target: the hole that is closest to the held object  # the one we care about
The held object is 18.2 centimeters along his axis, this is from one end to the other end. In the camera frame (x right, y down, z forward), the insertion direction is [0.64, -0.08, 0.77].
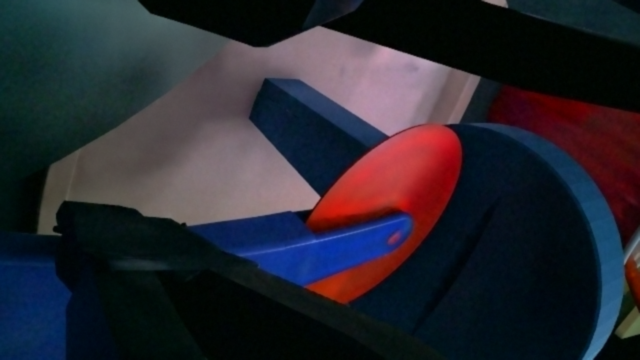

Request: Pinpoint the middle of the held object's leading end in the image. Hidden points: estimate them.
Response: [441, 213]
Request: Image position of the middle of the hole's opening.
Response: [453, 269]
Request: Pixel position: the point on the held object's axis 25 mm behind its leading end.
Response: [389, 219]
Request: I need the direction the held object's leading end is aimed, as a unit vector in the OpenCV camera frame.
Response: [0.67, -0.03, 0.74]
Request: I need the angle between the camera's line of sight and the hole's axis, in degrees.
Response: 31
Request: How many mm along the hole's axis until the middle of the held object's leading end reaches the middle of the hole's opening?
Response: 6.8 mm
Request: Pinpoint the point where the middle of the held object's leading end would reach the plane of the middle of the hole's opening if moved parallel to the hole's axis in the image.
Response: [452, 210]
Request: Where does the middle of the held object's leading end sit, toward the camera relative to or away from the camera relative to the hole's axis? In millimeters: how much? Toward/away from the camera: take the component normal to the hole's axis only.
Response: 5.6 mm toward
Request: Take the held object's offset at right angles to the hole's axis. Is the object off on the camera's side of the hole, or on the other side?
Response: the camera's side
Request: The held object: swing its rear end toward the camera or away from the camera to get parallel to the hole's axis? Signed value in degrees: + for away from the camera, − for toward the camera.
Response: -2
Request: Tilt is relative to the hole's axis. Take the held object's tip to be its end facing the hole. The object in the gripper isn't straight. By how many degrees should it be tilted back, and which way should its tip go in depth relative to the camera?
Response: 2°, tip away from the camera
